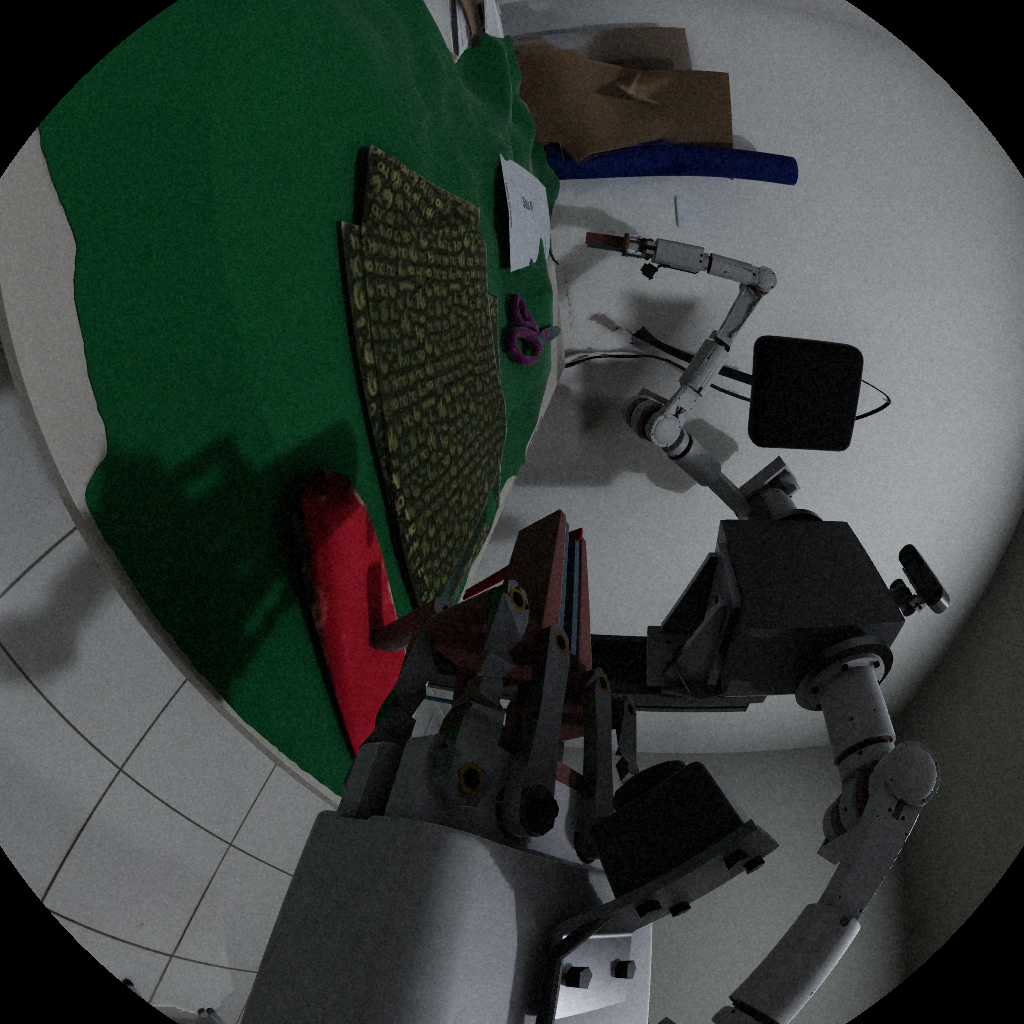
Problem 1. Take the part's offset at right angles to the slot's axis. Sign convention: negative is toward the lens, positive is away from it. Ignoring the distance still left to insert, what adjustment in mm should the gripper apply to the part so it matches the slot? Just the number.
4.0

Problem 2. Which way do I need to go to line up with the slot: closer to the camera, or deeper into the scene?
Deeper into the scene.

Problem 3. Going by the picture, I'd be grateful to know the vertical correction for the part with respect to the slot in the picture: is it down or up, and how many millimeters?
Down, 1.7 mm
